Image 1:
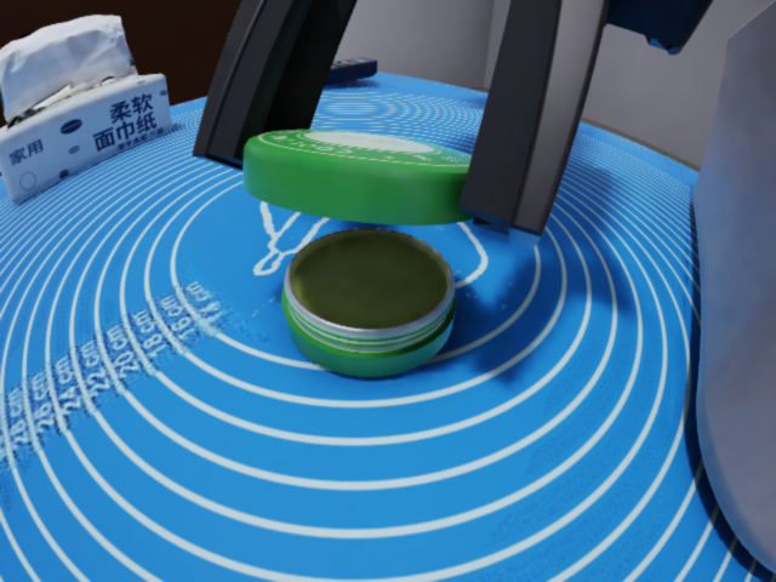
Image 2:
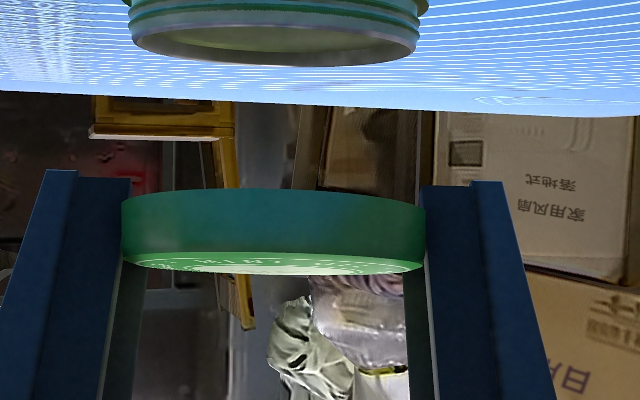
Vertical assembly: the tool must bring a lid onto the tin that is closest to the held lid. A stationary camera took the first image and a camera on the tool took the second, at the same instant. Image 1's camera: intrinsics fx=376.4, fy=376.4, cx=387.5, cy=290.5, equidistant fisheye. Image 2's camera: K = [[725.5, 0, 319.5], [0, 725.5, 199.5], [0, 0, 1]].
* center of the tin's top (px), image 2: (275, 50)
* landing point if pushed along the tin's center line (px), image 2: (278, 55)
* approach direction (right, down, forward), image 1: [-0.05, 0.76, 0.65]
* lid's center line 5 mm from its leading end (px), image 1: (366, 160)
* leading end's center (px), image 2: (275, 212)
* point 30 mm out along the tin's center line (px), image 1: (373, 149)
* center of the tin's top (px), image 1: (369, 270)
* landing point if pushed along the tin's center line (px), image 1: (362, 281)
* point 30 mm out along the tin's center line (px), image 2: (271, 254)
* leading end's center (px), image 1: (363, 185)
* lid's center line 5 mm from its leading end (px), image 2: (274, 244)

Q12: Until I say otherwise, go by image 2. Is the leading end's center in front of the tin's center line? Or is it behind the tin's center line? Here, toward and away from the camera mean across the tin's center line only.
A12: behind

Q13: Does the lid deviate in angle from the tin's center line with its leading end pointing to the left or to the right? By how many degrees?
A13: right, 1°

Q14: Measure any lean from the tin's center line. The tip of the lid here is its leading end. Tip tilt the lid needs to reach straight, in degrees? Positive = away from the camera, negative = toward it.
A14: -12°

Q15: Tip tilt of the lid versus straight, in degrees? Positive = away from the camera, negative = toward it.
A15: +12°

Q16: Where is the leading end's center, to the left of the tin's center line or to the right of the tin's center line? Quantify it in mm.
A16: right, 1 mm

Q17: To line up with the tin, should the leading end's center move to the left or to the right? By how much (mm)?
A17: left, 1 mm

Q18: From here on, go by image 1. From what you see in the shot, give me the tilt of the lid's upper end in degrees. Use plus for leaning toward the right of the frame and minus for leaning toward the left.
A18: 5°

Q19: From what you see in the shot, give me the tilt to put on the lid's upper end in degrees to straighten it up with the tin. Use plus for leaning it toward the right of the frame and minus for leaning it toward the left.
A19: -5°

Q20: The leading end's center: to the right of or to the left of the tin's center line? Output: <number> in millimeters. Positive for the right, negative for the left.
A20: -2
